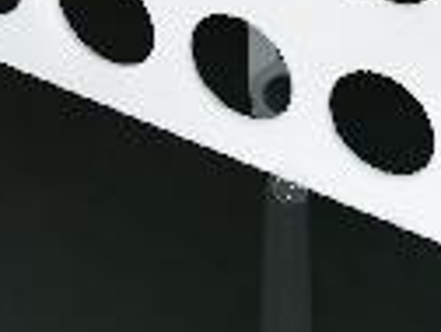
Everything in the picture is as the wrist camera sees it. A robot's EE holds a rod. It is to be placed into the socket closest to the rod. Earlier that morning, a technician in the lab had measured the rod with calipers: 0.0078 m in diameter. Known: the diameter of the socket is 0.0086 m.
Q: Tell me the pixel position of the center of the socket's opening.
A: [283, 95]
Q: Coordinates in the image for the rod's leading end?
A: [286, 182]
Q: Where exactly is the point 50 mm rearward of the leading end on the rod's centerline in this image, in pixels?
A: [286, 300]
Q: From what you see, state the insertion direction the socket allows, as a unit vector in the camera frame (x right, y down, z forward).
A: [-0.11, -0.52, 0.85]
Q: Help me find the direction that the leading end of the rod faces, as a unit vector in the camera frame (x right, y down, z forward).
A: [-0.09, -0.53, 0.84]
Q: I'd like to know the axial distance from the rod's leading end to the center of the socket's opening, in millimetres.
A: 51.1 mm
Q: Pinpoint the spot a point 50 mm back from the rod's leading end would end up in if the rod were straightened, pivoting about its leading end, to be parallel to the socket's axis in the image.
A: [293, 294]
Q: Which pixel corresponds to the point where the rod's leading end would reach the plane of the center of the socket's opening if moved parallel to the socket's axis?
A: [281, 94]
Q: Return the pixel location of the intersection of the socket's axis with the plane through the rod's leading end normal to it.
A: [289, 183]
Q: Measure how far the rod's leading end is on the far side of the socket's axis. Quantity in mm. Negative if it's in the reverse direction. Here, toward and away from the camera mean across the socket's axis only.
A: -0.2
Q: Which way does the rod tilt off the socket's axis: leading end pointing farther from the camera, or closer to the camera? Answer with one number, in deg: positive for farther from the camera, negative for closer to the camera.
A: -1
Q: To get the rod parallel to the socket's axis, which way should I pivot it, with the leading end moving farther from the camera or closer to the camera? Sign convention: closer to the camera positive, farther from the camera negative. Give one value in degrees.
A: -1
